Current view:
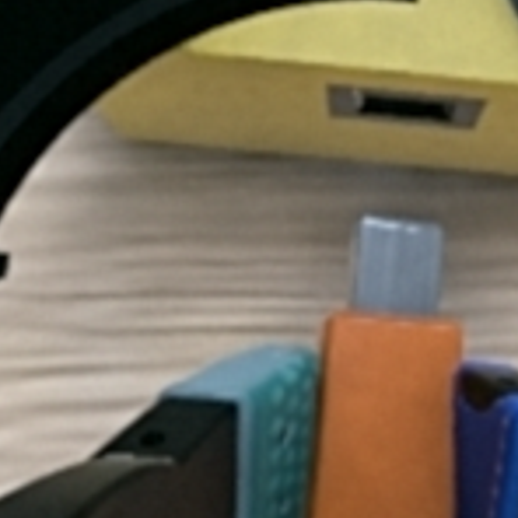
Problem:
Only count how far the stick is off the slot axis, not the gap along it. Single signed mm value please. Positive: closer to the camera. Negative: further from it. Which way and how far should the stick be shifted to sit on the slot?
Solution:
-4.5

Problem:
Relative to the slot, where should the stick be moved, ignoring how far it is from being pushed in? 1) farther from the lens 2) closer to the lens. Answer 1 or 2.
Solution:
1
